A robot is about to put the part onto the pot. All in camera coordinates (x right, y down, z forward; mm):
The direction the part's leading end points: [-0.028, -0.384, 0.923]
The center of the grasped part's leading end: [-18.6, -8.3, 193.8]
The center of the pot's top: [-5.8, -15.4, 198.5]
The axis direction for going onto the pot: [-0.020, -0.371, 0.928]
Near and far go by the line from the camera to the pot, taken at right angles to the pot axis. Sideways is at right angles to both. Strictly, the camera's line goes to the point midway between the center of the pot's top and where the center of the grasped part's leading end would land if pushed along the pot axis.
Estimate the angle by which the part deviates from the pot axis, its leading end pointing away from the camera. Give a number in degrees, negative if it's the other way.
-1
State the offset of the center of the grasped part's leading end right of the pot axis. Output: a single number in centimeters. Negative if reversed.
-1.21
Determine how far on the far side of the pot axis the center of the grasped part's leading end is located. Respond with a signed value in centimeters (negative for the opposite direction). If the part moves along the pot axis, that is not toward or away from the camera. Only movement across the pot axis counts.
+0.66
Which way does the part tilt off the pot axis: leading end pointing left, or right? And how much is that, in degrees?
left, 1°
